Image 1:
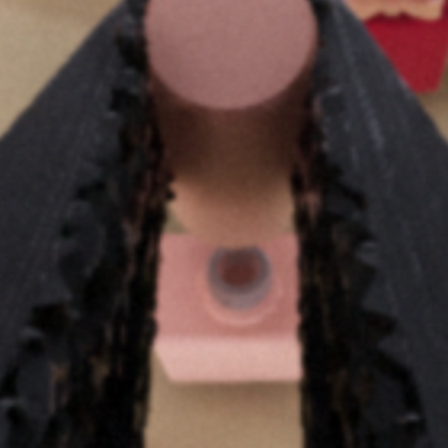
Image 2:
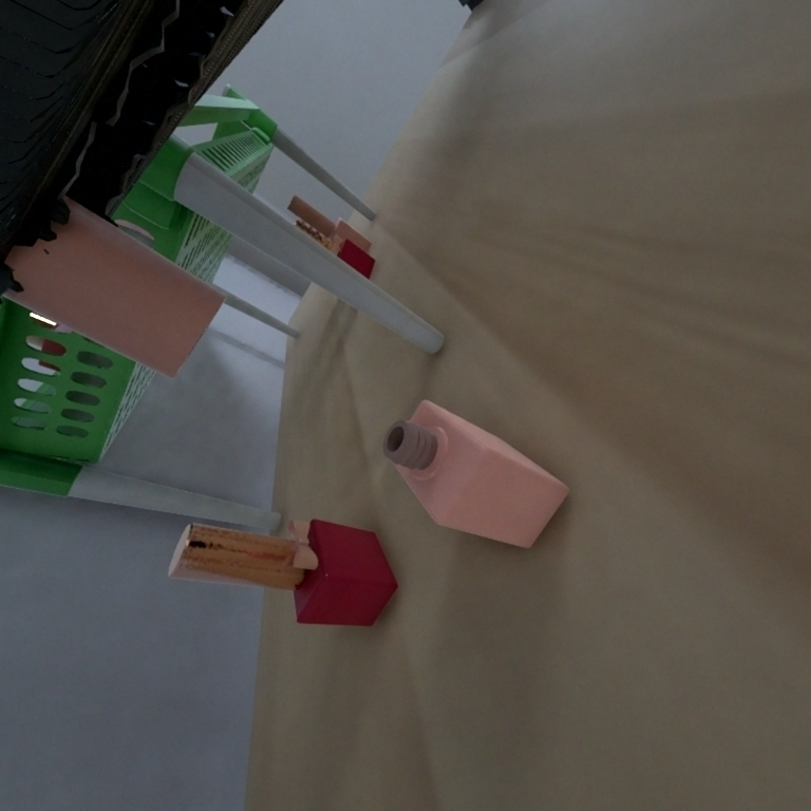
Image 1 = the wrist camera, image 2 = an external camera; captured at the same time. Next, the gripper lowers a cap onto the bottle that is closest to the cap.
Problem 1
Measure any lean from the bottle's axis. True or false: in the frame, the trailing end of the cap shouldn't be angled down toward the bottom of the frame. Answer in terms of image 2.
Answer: False
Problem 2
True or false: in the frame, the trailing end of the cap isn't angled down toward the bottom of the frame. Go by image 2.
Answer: True
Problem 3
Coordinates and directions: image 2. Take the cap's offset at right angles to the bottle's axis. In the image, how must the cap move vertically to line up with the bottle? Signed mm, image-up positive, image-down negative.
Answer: -3 mm
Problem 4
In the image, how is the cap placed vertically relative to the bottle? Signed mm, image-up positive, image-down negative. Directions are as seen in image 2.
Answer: +3 mm
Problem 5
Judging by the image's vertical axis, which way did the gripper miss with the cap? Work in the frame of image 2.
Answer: Up
